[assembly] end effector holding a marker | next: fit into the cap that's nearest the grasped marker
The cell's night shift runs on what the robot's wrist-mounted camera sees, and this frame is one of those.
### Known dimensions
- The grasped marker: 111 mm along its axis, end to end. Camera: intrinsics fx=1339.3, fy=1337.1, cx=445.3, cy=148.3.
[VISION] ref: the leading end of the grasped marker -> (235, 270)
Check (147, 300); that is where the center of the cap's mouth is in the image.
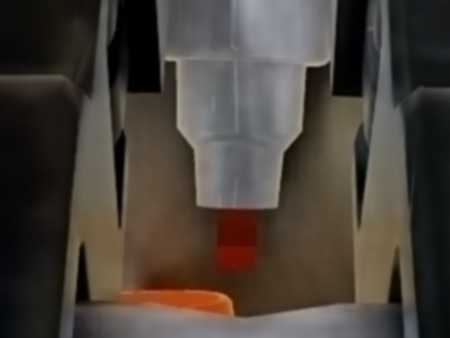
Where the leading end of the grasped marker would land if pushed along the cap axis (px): (235, 295)
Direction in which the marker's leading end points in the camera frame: [-0.04, 1.00, 0.02]
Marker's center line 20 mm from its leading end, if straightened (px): (230, 52)
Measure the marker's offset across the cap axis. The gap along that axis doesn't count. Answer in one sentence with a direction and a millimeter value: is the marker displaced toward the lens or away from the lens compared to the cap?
It is displaced 1.4 mm away from the lens.
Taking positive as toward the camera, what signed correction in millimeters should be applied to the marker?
+1.4 mm
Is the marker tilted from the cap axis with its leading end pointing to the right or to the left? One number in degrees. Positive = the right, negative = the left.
-3.0
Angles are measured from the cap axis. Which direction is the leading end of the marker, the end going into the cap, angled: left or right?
left
